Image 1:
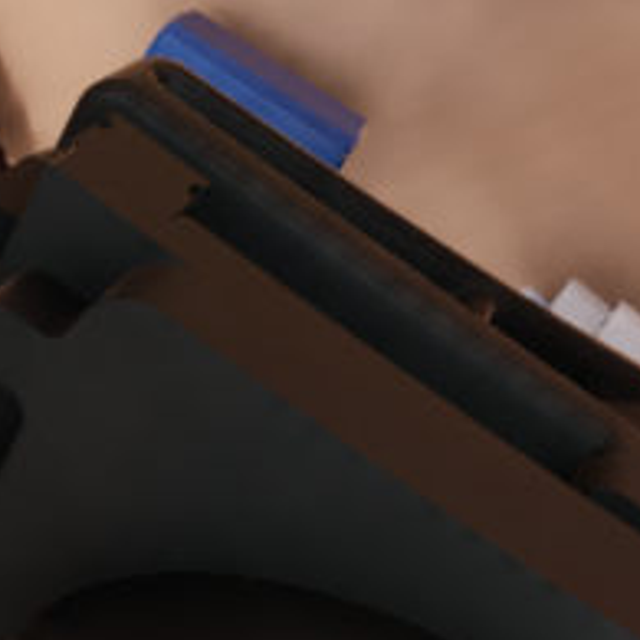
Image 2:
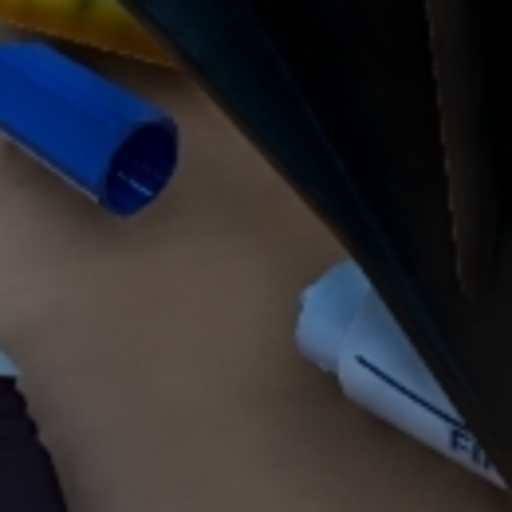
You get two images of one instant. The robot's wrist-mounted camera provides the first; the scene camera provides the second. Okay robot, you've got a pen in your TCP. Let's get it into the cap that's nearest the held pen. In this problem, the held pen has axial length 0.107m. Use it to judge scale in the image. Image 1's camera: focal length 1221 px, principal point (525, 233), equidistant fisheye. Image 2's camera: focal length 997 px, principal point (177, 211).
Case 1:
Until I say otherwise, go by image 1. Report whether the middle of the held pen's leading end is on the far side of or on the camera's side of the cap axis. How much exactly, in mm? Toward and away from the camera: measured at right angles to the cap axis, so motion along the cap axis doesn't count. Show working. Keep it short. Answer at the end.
Image 1: leading end at (516, 291), cap at (335, 171)
Image 2: leading end at (301, 295), cap at (140, 167)
Let g be the gap along the axis, d the offset away from image 1's camera, and s the offset downward in image 1
s ≈ -0.1 mm
In image 1 it looks 32.1 mm out along the axis: 1.0 g + 0.05 d = 32.1
In image 2 it looks 2.9 mm across the axis (down is positive): 0.93 d + 0.38 s = 2.9
Solving: g = 31.9 mm, d = 3.2 mm
=> Far side, 3.2 mm

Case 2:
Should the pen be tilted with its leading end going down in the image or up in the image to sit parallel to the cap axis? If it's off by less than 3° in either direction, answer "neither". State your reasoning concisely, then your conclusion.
Leading end at (516, 291)
10 mm back along its center line: (568, 333)
If it were straight, that would be at (571, 327)
The difference has a component of 6.7 px down in the image
At about 6.7 px/mm, that's 6.7 / 6.7 = 1.0 mm
Its rear end leans asin(1.0 / 10) = 6° that way, so its leading end points up in the image
=> Down

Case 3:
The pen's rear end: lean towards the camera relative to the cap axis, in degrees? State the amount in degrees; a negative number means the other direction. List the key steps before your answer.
If it were straight, the pen would be seen about 97° from end-on
It's seen about 89° from end-on
Its rear end leans 97 - 89 = 8° towards the camera, so its leading end points away from the camera
=> 8

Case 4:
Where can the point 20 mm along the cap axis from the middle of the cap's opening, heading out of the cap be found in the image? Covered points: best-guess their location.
(450, 248)

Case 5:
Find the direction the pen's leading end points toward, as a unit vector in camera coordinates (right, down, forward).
[-0.78, -0.63, 0.04]

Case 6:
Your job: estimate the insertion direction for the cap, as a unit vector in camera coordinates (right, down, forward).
[-0.83, -0.55, -0.11]

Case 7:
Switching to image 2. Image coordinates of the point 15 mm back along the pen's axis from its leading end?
(395, 343)

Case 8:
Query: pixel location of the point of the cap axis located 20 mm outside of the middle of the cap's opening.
(242, 231)

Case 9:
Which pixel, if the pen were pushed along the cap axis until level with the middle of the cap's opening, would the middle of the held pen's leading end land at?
(134, 186)

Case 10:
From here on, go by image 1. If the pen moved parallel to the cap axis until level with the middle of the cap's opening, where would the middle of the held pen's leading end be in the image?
(336, 171)

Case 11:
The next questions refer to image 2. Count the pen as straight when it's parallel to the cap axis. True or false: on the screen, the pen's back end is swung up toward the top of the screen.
True
